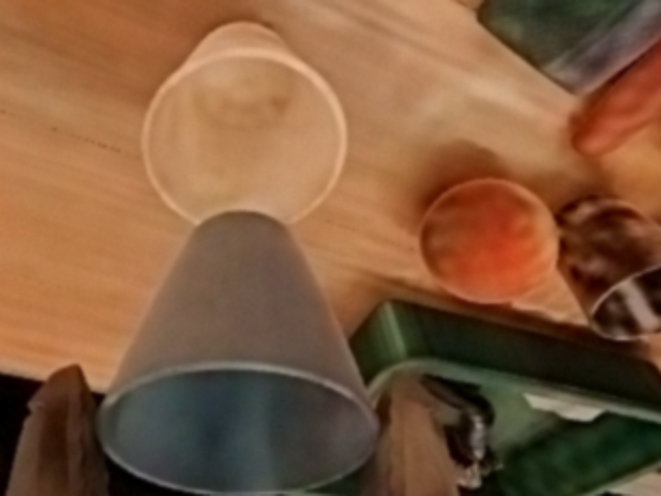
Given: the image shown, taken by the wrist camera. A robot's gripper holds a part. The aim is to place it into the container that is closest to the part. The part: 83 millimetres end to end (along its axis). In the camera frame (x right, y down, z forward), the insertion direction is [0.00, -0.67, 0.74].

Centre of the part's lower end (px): (241, 253)
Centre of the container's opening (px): (244, 156)
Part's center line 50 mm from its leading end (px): (239, 351)
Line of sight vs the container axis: 30°
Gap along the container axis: 32.5 mm
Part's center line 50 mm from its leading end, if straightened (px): (241, 351)
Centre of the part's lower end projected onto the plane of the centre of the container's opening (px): (241, 208)
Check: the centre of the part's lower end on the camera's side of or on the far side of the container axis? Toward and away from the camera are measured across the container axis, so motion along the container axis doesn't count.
Far side
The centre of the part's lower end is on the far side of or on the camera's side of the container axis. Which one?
Far side
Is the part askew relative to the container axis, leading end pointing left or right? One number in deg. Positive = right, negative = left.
1
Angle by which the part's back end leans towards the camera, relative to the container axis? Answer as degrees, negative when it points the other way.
0
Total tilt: 1°
